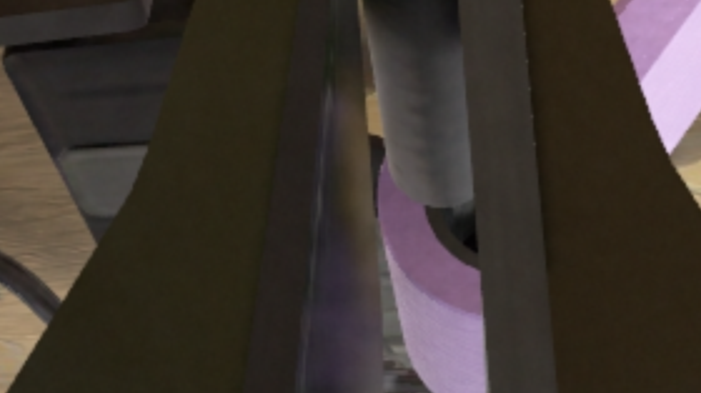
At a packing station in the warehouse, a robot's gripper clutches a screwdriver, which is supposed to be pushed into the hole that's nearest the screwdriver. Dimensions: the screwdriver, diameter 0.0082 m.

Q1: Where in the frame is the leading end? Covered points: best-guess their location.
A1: x=443, y=161
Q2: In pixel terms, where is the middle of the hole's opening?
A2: x=509, y=192
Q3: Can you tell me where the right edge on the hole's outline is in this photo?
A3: x=581, y=188
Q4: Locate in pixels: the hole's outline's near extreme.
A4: x=513, y=260
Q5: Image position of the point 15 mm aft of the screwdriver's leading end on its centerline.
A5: x=434, y=76
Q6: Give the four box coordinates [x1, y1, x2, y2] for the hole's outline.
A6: [438, 126, 580, 260]
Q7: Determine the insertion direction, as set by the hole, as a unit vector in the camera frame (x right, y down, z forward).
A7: [-0.01, 0.33, 0.94]
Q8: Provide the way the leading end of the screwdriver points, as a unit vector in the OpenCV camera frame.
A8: [0.00, 0.37, 0.93]
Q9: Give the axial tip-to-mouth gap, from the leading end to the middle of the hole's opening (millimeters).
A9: 18.2 mm
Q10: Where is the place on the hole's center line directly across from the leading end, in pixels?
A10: x=509, y=114
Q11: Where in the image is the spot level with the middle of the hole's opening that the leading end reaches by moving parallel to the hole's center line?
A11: x=451, y=235
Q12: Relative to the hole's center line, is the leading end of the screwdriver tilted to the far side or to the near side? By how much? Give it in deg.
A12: near side, 3°
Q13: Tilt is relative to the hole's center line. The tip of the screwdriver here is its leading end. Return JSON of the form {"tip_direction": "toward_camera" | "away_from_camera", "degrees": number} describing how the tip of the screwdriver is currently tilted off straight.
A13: {"tip_direction": "toward_camera", "degrees": 3}
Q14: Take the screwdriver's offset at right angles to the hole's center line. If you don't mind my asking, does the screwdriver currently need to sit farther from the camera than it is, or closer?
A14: farther
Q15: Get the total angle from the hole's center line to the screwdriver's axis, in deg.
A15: 3°
